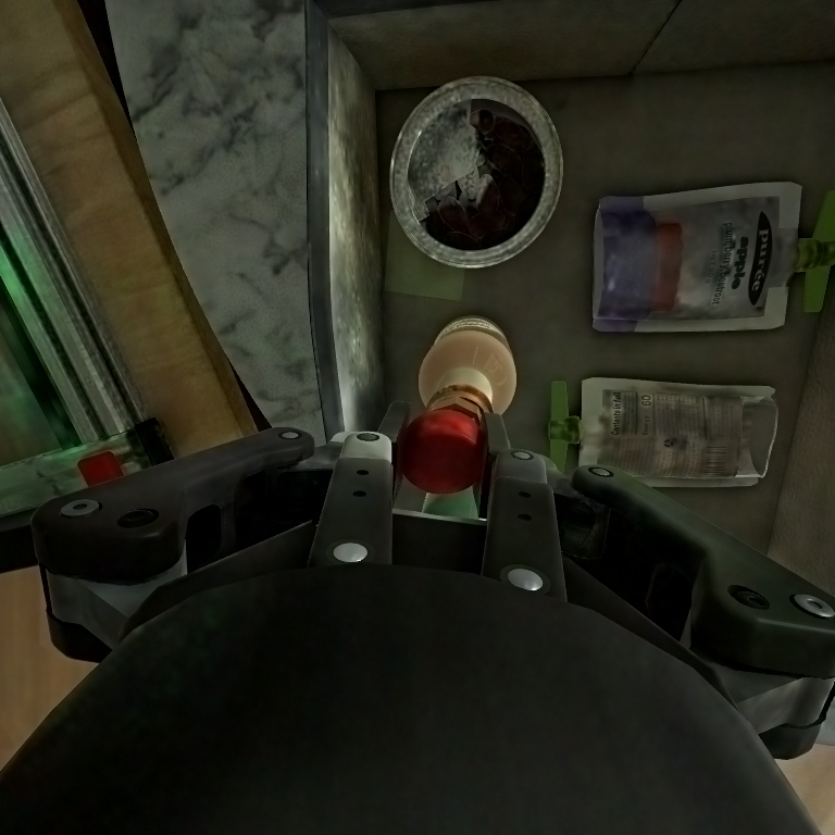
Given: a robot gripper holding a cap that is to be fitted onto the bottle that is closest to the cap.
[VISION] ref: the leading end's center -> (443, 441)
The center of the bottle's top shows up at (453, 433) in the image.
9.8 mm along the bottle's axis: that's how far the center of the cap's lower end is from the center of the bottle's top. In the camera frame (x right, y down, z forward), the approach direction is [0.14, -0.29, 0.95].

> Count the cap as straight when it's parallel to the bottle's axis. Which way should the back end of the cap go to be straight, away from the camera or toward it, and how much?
Toward the camera, 13 degrees.
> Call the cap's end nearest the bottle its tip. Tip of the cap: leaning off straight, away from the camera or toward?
Toward
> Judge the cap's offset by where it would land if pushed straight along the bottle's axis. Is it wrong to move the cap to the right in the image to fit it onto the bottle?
No
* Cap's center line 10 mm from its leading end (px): (440, 459)
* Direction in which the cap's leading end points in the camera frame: [0.13, -0.51, 0.85]
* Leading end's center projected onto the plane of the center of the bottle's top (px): (445, 431)
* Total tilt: 14°
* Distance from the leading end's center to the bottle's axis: 2.6 mm
